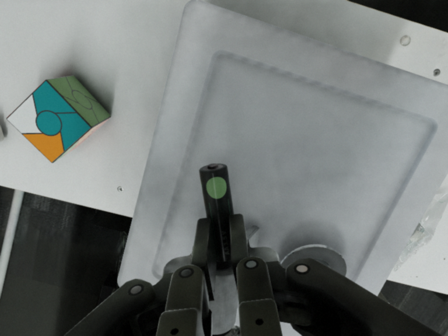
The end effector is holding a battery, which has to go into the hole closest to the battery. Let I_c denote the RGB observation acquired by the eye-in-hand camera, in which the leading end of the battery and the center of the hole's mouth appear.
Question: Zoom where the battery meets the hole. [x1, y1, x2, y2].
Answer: [150, 150, 300, 300]
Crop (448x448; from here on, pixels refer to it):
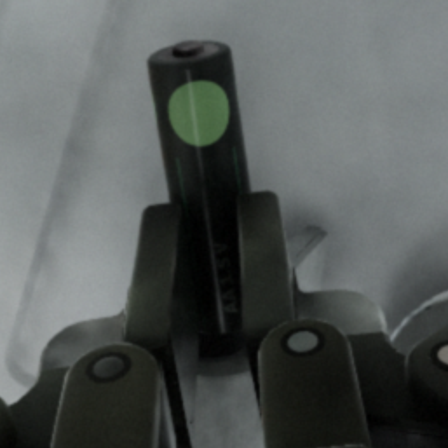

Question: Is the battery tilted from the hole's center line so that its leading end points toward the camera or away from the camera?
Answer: Toward

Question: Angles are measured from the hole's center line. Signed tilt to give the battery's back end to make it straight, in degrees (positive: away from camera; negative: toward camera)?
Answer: -2.6°

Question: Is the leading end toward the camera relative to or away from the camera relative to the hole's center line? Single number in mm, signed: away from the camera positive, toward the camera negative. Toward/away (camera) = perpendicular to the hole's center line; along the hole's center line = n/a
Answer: 0.5

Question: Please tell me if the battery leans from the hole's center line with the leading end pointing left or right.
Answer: Right

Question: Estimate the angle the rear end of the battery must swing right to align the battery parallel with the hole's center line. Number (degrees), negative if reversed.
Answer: 13.5

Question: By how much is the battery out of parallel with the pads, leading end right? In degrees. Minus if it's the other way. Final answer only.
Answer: -0.3

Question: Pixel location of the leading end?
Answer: [228, 316]

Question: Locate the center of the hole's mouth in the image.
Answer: [207, 331]

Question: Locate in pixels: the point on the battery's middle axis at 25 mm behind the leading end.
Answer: [209, 187]

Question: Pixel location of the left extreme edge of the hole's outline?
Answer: [165, 326]

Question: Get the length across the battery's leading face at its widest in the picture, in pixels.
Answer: 80

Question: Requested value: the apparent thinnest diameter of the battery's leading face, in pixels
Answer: 42

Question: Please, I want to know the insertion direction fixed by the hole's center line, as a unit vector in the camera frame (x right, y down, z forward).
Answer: [-0.09, 0.94, 0.33]

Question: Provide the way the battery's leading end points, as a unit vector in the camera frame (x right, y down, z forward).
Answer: [0.14, 0.95, 0.27]

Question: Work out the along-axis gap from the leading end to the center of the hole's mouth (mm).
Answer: 3.3

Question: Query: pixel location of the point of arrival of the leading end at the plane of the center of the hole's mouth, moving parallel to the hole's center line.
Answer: [227, 331]
